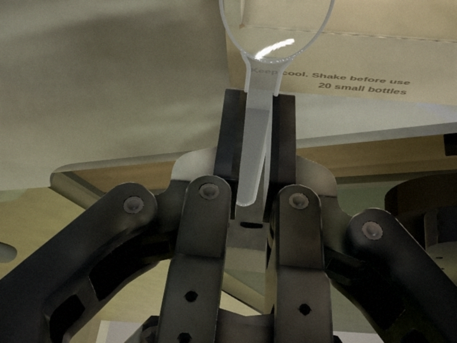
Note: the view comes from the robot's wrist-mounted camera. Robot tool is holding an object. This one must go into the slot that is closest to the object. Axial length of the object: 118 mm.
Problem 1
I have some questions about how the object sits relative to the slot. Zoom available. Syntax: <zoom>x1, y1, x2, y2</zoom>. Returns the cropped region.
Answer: <zoom>180, 140, 280, 240</zoom>
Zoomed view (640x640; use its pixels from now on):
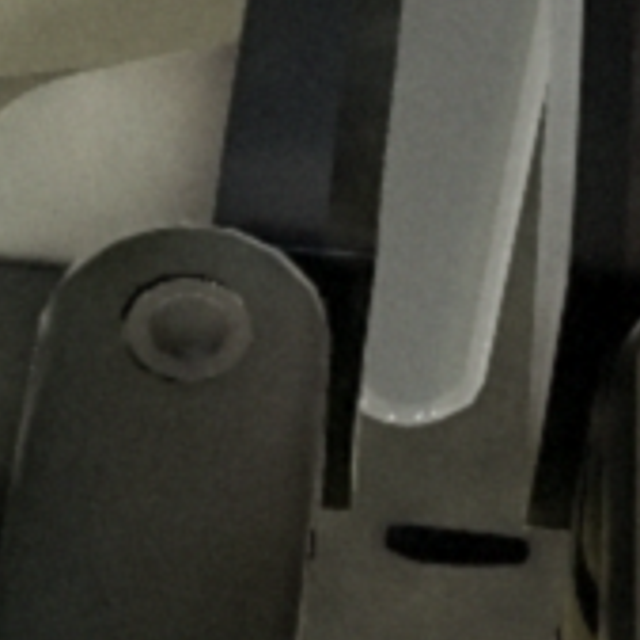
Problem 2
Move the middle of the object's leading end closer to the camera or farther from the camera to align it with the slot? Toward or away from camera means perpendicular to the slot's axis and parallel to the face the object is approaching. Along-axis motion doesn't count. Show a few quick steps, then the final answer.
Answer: Leading end at [398, 415], slot at [455, 547]
Gap along the axis ≈ 31.6 mm
Pushed straight in, it lands at [373, 564]
Its miss has a component of 33.4 px closer to the camera
Scale that way ≈ 12.31 px/mm
Offset = 33.4 / 12.31 = 2.7 mm
=> farther
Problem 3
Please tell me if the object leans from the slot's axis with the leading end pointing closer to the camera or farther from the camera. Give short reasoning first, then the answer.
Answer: Leading end at [398, 415]
30 mm back along its center line: [444, 145]
If it were straight, that would be at [430, 228]
The difference has a component of 88.6 px farther from the camera
At about 15.24 px/mm, that's 88.6 / 15.24 = 5.8 mm
Its back end leans asin(5.8 / 30) = 11° that way, so its leading end points closer to the camera
=> closer
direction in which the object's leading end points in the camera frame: [-0.07, 0.59, 0.80]
